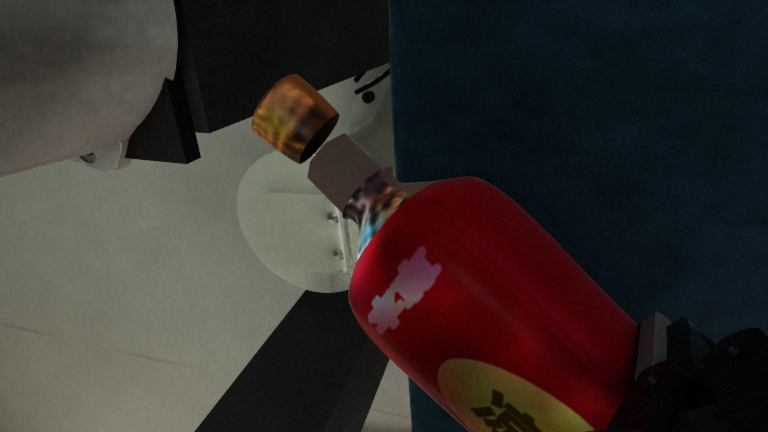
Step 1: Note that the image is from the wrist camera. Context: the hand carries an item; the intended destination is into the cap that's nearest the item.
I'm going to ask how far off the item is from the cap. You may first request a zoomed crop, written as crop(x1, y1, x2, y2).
crop(210, 60, 480, 330)
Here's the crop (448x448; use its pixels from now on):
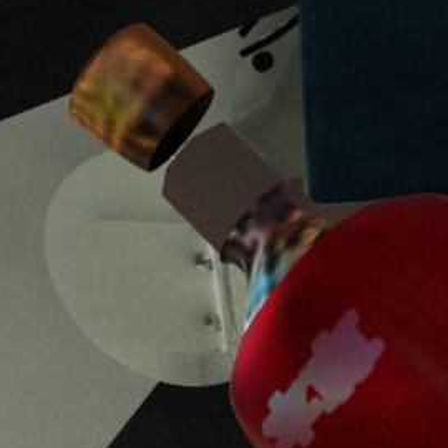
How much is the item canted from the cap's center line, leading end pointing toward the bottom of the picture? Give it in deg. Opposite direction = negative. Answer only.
-5
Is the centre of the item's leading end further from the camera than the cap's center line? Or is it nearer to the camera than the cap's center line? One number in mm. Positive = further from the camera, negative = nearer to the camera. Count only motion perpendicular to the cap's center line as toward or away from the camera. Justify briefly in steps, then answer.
Leading end at [199, 161], cap at [180, 131]
Gap along the axis ≈ 10.1 mm
Pushed straight in, it lands at [167, 135]
Its miss has a component of 7.6 px nearer to the camera
Scale that way ≈ 0.79 px/mm
Offset = 7.6 / 0.79 = 9.6 mm
So: -9.6
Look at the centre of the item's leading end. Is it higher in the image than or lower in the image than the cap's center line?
Lower
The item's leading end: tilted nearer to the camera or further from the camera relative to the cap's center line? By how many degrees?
Further, 17°
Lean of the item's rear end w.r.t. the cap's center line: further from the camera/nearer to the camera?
Nearer
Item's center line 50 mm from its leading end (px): [345, 303]
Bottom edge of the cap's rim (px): [149, 170]
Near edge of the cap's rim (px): [172, 124]
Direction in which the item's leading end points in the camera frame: [-0.69, -0.68, 0.24]
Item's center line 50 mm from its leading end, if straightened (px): [356, 290]
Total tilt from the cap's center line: 17°
